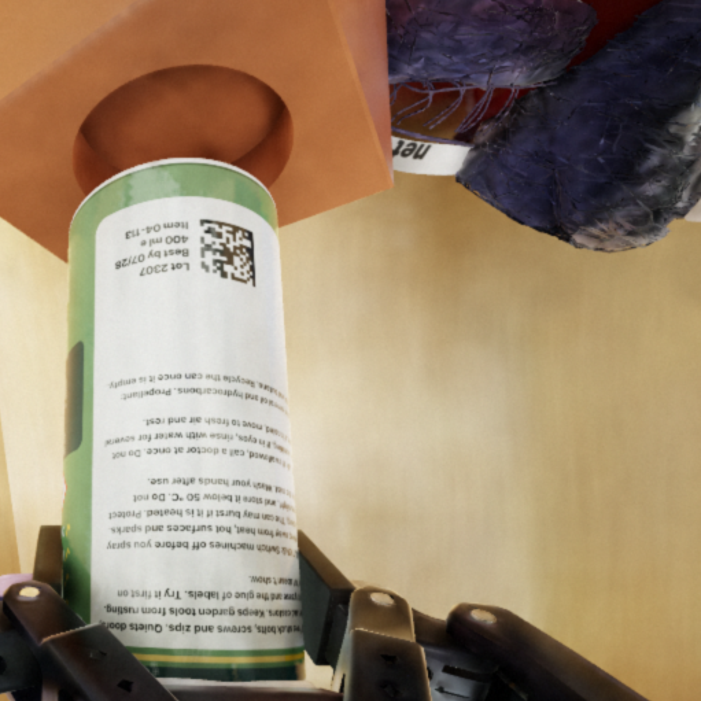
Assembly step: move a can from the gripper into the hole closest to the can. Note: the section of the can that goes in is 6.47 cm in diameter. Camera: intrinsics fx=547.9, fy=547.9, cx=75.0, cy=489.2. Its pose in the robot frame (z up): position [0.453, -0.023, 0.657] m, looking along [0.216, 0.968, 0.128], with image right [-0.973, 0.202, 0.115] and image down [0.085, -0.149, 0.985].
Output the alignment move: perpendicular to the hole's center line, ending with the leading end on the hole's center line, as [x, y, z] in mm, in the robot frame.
[-2.9, -4.8, -1.2]

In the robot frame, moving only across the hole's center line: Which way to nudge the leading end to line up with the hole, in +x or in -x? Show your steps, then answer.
Move right ≈ 2.7 mm, along [-0.99, 0.03, 0.10]
Move away from the camera ≈ -5.1 mm, along [0.06, 0.96, 0.29]
x: 2.7 × -0.99 + -5.1 × 0.06 = -3.0 mm
Answer: -x

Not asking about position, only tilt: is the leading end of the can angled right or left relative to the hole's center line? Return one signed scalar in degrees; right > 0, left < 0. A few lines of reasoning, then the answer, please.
Leading end at (169, 233)
50 mm back along its center line: (172, 379)
If it were straight, that would be at (168, 383)
The difference has a component of 3.9 px right
At about 3.33 px/mm, that's 3.9 / 3.33 = 1.2 mm
Its rear end leans asin(1.2 / 50) = 1° that way, so its leading end points left
Answer: -1

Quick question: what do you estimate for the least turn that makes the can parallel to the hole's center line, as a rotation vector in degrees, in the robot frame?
[-3, 1, 1]

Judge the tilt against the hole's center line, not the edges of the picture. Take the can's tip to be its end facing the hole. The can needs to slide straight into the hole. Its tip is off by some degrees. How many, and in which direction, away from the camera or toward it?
3 degrees, away from the camera.

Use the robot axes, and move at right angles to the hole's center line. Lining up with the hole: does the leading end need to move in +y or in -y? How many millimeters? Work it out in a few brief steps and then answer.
Move right ≈ 2.7 mm, along [-0.99, 0.03, 0.10]
Move away from the camera ≈ -5.1 mm, along [0.06, 0.96, 0.29]
y: 2.7 × 0.03 + -5.1 × 0.96 = -4.8 mm
Answer: -y, 4.8 mm

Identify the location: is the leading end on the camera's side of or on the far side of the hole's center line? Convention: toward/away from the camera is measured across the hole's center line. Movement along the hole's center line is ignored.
far side

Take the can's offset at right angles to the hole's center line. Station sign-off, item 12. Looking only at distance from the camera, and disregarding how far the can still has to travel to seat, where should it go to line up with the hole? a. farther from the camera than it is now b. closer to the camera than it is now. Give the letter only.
b

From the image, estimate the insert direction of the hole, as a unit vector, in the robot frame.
[-0.09, 0.29, -0.95]
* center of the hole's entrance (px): (178, 161)
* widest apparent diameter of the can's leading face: 206 px
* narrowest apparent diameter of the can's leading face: 133 px
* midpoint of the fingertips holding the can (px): (165, 548)
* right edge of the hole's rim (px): (291, 151)
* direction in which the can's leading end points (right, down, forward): [0.02, -0.98, 0.20]
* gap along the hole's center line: 20.9 mm
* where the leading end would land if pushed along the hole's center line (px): (170, 174)
